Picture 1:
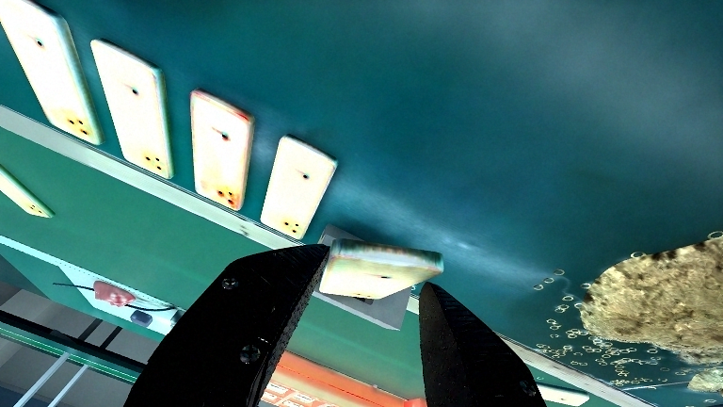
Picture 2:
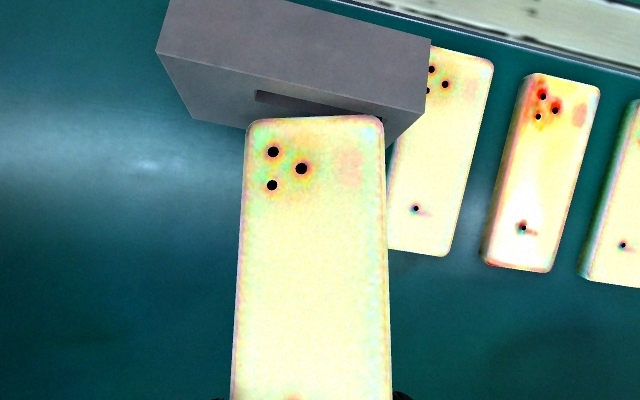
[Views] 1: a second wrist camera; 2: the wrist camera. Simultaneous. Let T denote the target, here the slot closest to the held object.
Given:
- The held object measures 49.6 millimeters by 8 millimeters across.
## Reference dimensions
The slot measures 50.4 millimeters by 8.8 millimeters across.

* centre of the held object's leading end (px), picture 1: (350, 291)
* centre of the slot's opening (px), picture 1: (346, 288)
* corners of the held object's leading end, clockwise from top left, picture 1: (322, 282), (377, 289), (377, 299), (321, 292)
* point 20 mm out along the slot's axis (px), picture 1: (353, 286)
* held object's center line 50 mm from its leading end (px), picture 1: (360, 281)
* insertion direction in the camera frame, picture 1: [-0.31, 0.35, 0.88]
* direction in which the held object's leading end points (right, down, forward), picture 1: [-0.18, 0.41, 0.90]
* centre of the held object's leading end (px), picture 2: (314, 119)
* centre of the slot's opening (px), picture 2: (321, 109)
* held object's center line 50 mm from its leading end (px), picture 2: (312, 259)
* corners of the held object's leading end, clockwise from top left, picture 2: (250, 117), (377, 112), (376, 122), (257, 126)
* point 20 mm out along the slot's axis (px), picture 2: (313, 159)
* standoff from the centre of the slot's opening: 5.5 mm
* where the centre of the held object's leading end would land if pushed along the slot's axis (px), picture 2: (316, 106)
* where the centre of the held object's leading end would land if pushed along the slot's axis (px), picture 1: (348, 291)
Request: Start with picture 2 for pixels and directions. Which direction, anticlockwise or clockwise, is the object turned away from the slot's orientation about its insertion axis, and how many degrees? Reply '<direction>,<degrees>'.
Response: anticlockwise,15.7
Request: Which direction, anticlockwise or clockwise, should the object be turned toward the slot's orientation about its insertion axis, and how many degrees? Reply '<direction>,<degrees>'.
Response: clockwise,15.7
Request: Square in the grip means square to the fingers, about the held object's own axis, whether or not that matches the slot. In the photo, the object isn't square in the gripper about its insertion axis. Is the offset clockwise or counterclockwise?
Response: Counterclockwise
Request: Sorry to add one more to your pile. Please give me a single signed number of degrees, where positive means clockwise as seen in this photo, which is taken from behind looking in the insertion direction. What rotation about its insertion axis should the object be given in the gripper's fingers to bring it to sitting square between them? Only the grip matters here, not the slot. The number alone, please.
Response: 12.1
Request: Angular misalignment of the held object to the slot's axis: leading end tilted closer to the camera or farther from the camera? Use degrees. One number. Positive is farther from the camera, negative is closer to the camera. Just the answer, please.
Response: -0.3
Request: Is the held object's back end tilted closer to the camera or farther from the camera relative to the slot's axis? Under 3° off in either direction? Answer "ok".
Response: ok
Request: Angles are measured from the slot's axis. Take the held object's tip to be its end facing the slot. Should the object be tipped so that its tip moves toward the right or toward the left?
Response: Its tip should move toward the right.
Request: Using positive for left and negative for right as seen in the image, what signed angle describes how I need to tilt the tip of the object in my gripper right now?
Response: -8.1°
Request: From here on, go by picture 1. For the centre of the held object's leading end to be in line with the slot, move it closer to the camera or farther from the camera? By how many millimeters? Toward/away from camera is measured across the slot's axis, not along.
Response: closer, 0.6 mm
